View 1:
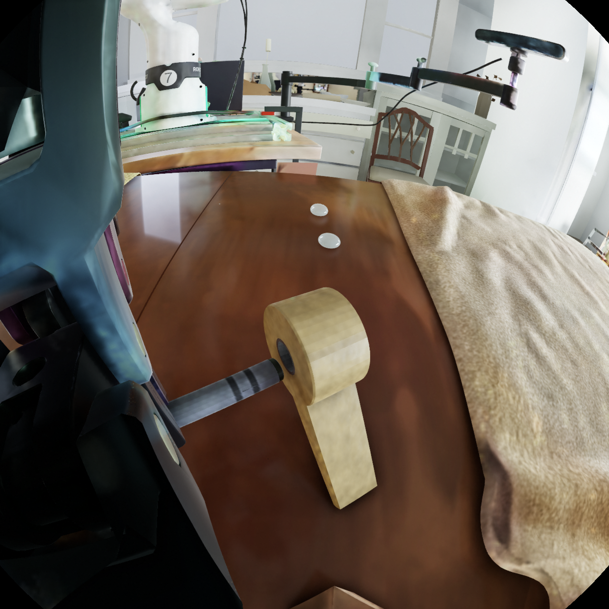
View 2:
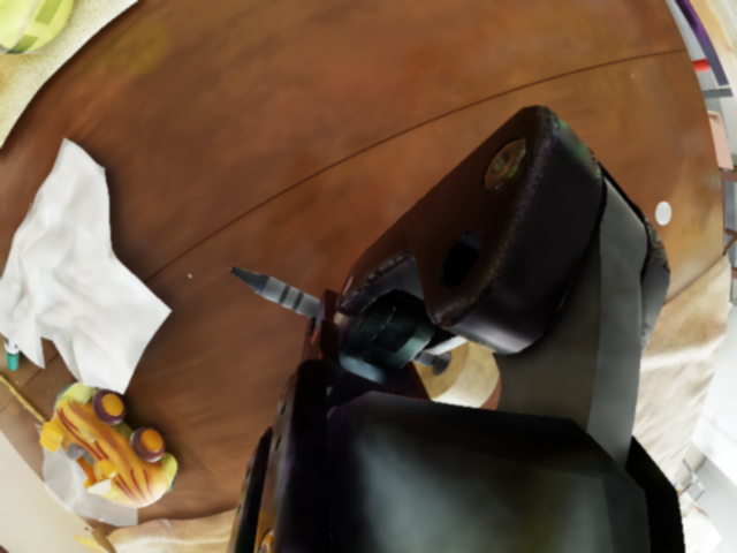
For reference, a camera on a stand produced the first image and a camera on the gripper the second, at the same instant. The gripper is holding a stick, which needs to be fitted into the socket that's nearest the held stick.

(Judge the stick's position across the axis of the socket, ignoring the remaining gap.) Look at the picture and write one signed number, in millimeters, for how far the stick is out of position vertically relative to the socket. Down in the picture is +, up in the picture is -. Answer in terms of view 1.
+2.5 mm
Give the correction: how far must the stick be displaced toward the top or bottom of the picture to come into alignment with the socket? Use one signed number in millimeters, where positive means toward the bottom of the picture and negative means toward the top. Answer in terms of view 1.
-2.5 mm
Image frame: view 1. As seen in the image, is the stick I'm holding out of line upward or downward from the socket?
downward
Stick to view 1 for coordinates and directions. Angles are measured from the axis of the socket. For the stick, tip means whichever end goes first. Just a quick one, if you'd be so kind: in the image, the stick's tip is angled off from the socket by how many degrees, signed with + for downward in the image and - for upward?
-3°
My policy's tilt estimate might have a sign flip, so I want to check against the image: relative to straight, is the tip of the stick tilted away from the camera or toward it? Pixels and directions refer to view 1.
The tip is tilted away from the camera.
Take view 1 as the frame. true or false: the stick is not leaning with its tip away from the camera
false
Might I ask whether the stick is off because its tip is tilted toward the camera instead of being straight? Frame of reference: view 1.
No
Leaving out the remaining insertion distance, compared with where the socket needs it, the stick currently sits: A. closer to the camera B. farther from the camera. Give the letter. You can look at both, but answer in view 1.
B
